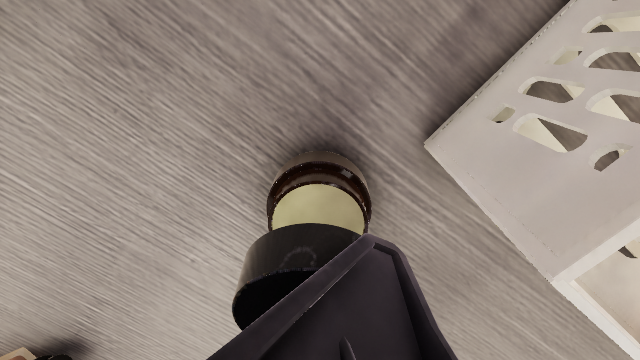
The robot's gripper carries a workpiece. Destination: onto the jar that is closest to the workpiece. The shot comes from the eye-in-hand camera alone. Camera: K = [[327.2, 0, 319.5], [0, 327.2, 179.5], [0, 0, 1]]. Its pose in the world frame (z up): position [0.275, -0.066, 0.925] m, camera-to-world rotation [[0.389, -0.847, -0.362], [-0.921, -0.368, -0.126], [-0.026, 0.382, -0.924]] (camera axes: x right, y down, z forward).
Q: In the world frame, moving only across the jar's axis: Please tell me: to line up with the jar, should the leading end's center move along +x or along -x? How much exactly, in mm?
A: 0 mm
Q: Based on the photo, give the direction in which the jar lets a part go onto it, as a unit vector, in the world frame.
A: [0.00, 0.00, -1.00]
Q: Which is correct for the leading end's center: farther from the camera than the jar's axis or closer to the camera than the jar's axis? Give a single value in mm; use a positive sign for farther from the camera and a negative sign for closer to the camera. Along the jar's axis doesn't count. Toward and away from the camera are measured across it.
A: 0
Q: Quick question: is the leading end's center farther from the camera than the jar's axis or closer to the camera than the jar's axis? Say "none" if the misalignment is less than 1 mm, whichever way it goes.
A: none
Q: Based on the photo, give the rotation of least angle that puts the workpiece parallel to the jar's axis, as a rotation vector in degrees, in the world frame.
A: [-5, 14, 0]
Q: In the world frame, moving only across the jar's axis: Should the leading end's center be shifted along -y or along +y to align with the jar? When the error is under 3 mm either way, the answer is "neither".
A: neither
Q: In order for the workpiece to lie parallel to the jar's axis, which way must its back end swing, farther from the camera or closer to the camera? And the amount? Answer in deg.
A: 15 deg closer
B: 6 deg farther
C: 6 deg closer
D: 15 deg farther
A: A
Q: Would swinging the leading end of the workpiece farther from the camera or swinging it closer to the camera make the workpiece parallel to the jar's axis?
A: farther
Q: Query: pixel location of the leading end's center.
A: [315, 273]
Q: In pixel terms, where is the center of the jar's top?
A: [317, 227]
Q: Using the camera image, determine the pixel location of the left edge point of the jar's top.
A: [267, 224]
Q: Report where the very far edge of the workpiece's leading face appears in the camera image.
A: [312, 311]
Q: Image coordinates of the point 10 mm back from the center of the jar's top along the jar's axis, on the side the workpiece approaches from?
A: [317, 241]
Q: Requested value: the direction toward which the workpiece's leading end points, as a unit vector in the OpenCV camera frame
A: [0.04, -0.61, 0.79]
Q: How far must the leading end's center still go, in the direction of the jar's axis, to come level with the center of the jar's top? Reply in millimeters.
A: 28 mm
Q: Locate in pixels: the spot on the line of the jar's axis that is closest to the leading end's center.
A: [315, 272]
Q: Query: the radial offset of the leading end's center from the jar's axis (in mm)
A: 0
